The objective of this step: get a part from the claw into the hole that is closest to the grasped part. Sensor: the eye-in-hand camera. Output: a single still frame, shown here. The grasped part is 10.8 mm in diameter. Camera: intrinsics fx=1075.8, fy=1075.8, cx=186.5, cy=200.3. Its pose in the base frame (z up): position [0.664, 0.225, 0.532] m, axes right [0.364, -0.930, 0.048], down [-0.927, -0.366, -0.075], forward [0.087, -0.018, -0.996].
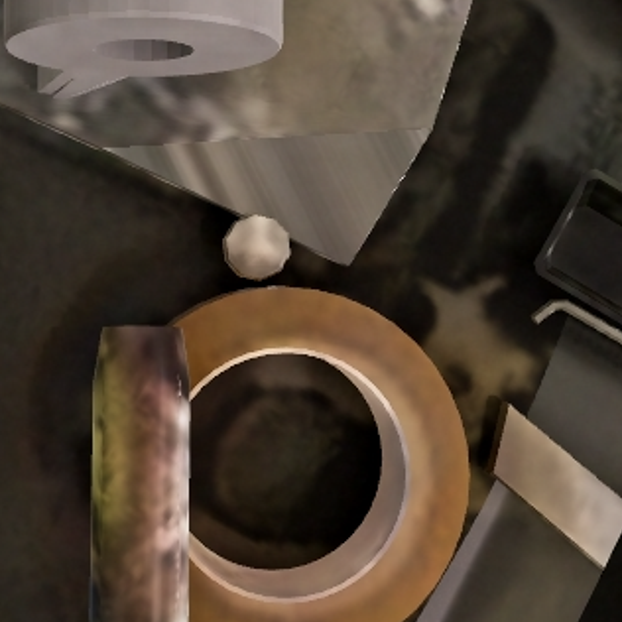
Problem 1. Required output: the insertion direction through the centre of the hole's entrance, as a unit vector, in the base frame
[0.93, 0.37, 0.00]

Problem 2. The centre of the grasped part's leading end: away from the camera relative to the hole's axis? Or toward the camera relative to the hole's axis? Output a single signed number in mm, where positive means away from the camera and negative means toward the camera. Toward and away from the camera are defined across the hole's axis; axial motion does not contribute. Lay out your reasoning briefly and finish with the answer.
Leading end at (142, 327), hole at (143, 50)
Gap along the axis ≈ 32.3 mm
Pushed straight in, it lands at (143, 45)
Its miss has a component of 4.9 px toward the camera
Scale that way ≈ 1.86 px/mm
Offset = 4.9 / 1.86 = 2.6 mm
Answer: -2.6

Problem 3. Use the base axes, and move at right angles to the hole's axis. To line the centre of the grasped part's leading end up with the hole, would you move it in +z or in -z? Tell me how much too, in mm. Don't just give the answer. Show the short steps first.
Move right ≈ 0.1 mm, along [0.37, -0.93, 0.01]
Move away from the camera ≈ 2.7 mm, along [0.00, -0.01, -1.00]
z: 0.1 × 0.01 + 2.7 × -1.0 = -2.7 mm
Answer: 2.7 mm -z

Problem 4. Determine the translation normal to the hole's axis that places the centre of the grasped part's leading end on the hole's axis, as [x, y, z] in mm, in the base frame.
[0.0, -0.1, -2.7]

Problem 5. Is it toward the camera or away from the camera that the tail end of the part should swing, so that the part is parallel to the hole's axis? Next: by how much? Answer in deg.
5° away

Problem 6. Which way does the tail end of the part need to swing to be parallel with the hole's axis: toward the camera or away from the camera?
away
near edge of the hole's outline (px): (143, 39)
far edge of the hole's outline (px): (143, 60)
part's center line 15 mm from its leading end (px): (140, 464)
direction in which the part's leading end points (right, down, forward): [0.01, -0.99, 0.17]
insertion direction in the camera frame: [0.00, -1.00, 0.07]
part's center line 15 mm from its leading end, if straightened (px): (142, 462)
